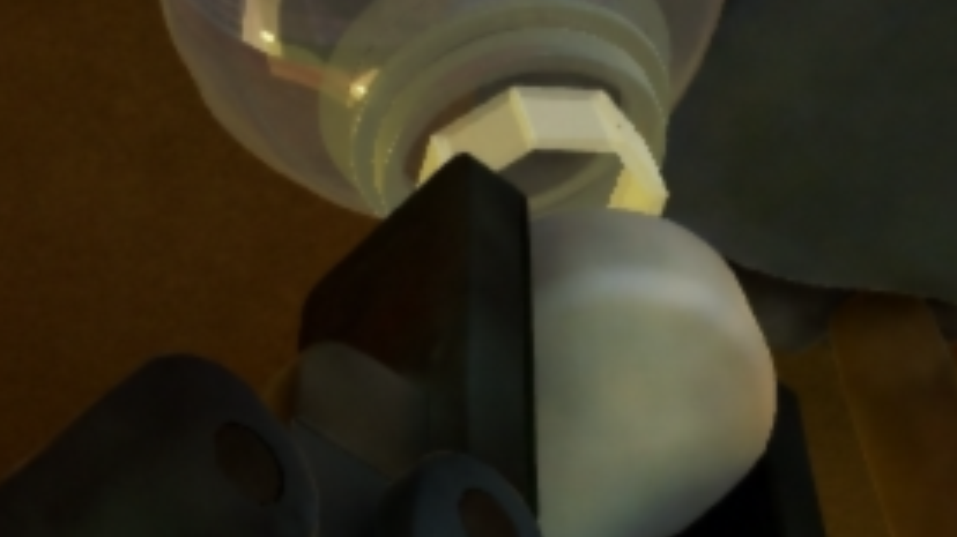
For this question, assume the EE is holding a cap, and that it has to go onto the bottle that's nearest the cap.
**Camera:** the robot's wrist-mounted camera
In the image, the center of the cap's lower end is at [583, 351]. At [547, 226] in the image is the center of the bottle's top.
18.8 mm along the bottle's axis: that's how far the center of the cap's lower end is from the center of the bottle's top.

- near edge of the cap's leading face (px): [534, 216]
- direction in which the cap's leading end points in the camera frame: [-0.07, -0.45, 0.89]
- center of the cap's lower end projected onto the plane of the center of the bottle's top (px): [528, 200]
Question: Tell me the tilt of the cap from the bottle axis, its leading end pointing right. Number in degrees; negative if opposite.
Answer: 0
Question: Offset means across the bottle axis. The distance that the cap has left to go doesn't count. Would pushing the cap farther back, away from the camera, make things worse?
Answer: No
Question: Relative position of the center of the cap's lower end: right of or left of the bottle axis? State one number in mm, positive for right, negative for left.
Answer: -1
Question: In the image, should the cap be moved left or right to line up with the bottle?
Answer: Right
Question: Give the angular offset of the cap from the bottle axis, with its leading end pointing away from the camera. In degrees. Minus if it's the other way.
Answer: 15
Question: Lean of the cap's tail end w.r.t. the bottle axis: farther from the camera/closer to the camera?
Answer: closer
